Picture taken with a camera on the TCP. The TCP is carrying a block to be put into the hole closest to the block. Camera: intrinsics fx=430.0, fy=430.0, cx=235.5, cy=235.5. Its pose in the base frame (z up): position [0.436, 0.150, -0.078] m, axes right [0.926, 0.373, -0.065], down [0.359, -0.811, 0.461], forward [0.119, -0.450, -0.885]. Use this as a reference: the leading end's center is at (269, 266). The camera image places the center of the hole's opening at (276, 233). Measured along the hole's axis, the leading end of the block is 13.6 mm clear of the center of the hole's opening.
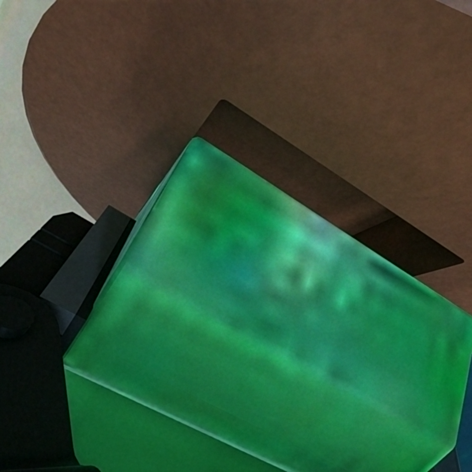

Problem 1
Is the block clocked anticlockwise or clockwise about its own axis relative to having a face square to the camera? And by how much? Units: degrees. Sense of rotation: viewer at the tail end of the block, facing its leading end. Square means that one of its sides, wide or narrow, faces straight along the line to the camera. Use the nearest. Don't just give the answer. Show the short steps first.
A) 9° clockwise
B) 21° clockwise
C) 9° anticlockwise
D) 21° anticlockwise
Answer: Across its leading end, its midline runs from (151, 195) to (371, 327)
Square to the camera, that would run from (148, 215) to (398, 320)
So it's rolled about 21° clockwise
Answer: B

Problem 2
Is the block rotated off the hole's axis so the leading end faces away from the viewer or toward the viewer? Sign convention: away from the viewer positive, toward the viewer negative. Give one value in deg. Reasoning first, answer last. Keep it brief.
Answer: If it were straight, the block would be seen about 65° from end-on
It's seen about 68° from end-on
Its tail end leans 68 - 65 = 3° away from the viewer, so its leading end points toward the viewer
Answer: -3

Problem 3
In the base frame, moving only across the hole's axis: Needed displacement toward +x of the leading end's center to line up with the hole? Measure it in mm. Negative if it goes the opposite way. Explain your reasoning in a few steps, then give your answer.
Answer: Move to the right ≈ -1.0 mm, along [0.98, 0.12, 0.17]
Move away from the viewer ≈ 8.3 mm, along [0.20, -0.80, -0.57]
x: -1.0 × 0.98 + 8.3 × 0.2 = 0.7 mm
Answer: 0.7

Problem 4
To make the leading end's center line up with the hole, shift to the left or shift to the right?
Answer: left

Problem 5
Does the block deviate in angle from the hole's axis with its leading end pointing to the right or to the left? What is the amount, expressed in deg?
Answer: right, 3°

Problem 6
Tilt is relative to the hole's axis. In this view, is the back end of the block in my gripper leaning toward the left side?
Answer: Yes

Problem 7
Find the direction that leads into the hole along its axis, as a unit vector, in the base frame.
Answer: [0.07, 0.59, -0.81]

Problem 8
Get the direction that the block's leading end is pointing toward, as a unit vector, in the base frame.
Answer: [0.11, 0.64, -0.76]

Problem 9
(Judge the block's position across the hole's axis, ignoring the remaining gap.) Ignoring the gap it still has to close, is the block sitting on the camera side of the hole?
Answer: Yes

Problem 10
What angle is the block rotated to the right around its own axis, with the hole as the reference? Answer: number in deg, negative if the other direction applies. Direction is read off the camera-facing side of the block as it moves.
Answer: -1
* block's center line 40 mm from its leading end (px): (196, 443)
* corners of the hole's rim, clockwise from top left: (221, 97), (467, 262), (305, 306), (138, 213)
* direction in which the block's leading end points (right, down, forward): [0.39, -0.83, 0.40]
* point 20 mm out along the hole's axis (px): (252, 301)
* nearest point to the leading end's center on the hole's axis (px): (260, 278)
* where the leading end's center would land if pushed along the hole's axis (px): (285, 219)
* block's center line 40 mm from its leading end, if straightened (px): (206, 447)
